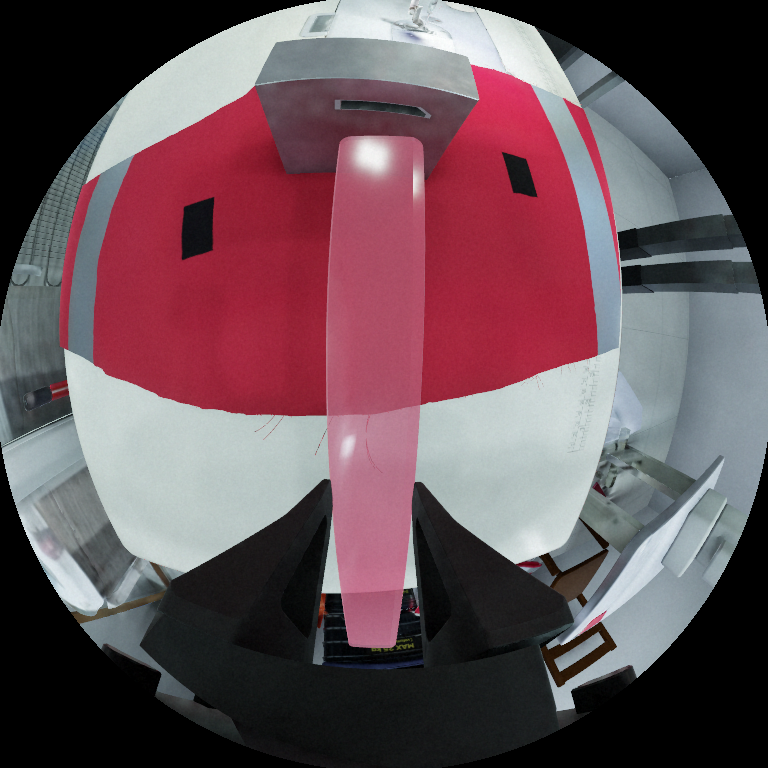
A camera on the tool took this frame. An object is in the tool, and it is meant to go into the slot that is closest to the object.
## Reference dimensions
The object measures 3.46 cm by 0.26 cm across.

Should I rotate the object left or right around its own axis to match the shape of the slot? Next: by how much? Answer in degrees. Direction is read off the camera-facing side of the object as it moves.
8 degrees right
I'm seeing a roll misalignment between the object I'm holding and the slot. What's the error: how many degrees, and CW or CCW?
8° CCW
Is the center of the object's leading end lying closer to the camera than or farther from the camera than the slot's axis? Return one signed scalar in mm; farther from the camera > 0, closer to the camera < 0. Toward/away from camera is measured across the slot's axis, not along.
+3
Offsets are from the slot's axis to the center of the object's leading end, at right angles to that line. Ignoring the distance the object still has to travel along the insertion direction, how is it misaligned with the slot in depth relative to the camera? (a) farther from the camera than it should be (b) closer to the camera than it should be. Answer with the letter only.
a
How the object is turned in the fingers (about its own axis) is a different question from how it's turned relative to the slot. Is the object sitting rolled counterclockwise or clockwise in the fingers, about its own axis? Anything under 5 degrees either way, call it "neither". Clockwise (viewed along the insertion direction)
neither
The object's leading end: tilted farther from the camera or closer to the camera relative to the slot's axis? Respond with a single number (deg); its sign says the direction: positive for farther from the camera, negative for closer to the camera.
+1
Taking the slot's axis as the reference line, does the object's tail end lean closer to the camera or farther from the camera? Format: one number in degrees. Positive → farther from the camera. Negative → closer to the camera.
-1
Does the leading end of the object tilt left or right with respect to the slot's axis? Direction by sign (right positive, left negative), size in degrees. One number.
0
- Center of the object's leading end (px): (381,137)
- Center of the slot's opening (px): (384,107)
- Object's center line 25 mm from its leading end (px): (379,181)
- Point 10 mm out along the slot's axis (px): (383,120)
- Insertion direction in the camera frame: [0.03, -0.98, -0.20]
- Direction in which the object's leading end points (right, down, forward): [0.03, -0.98, -0.18]
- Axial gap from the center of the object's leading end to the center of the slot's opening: 18 mm
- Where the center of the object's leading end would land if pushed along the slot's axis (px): (382,111)
